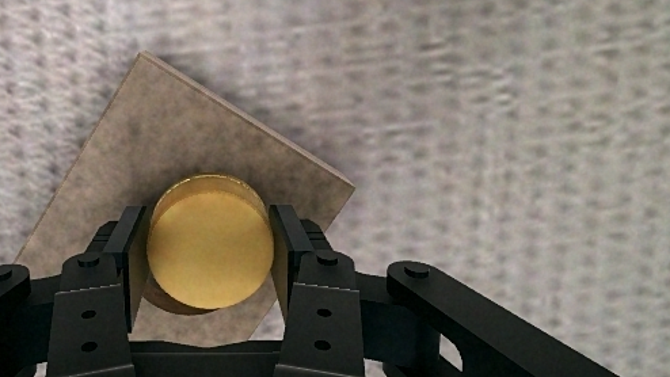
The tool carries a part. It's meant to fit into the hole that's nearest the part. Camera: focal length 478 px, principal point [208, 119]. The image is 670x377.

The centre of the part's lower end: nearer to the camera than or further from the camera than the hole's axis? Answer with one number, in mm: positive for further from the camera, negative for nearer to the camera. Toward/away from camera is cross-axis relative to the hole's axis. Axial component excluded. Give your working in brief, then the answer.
Leading end at [209, 228], hole at [189, 255]
Gap along the axis ≈ 2.8 mm
Pushed straight in, it lands at [209, 225]
Its miss has a component of 31.5 px nearer to the camera
Scale that way ≈ 2.71 px/mm
Offset = 31.5 / 2.71 = 11.6 mm
So: -11.6

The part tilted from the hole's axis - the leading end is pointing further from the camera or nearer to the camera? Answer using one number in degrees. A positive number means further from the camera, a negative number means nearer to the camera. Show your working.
If it were straight, the part would be seen about 23° from end-on
It's seen about 24° from end-on
Its rear end leans 24 - 23 = 1° further from the camera, so its leading end points nearer to the camera
So: -1

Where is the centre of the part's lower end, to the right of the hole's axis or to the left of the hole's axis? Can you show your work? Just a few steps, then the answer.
Leading end at [209, 228], hole at [189, 255]
Gap along the axis ≈ 2.8 mm
Pushed straight in, it lands at [209, 225]
Its miss has a component of 19.3 px to the right
Scale that way ≈ 2.89 px/mm
Offset = 19.3 / 2.89 = 6.7 mm
So: Right
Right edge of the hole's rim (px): [254, 257]
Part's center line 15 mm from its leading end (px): [210, 248]
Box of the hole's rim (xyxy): [124, 193, 254, 315]
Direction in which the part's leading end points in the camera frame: [-0.01, -0.19, 0.98]
